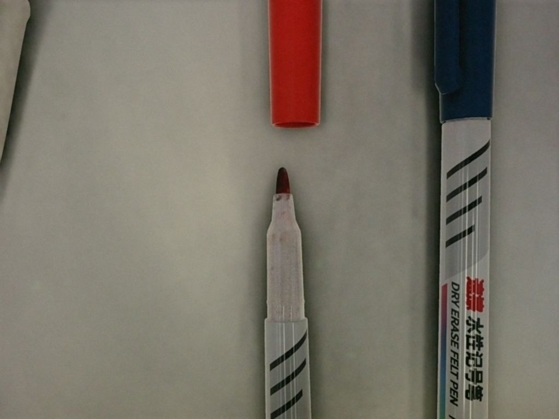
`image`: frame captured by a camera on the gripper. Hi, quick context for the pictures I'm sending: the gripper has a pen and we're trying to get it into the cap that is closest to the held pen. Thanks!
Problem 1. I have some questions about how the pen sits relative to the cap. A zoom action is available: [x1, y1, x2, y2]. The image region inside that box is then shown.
[170, 90, 370, 290]
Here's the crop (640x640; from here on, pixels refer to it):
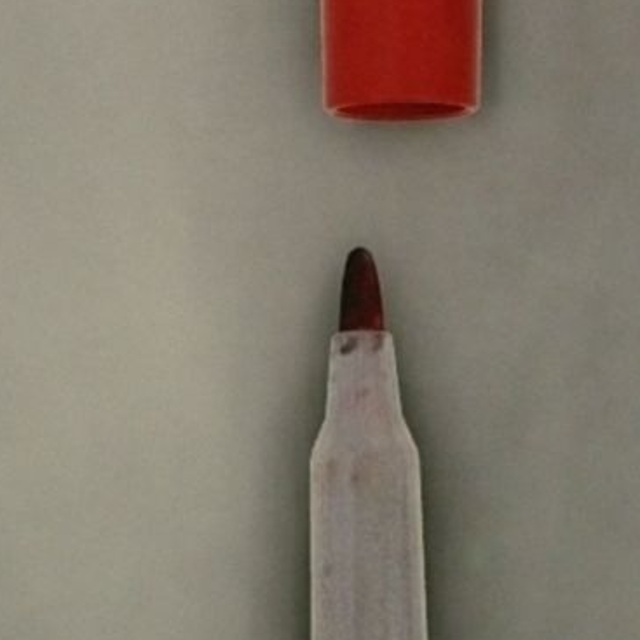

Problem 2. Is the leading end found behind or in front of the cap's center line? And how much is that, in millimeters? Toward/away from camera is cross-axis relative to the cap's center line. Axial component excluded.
7.9 mm behind

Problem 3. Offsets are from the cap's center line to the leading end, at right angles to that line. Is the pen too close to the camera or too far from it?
Too far

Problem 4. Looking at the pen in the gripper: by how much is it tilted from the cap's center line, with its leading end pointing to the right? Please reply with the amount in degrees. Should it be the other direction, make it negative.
-1

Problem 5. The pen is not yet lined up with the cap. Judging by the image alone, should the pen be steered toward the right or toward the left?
Toward the right

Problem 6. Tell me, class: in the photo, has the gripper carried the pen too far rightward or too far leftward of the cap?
It has carried it too far leftward.

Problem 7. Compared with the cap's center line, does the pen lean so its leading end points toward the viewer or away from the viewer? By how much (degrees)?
12 degrees away

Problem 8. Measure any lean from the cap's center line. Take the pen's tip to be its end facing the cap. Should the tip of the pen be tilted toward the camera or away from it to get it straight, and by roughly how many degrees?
Toward the camera, 12°
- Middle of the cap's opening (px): (401, 112)
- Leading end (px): (359, 247)
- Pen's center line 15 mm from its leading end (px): (364, 441)
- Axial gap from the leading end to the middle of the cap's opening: 9.3 mm
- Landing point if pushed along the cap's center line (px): (359, 125)
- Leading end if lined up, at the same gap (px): (401, 244)
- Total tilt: 12 degrees
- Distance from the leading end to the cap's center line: 8.5 mm
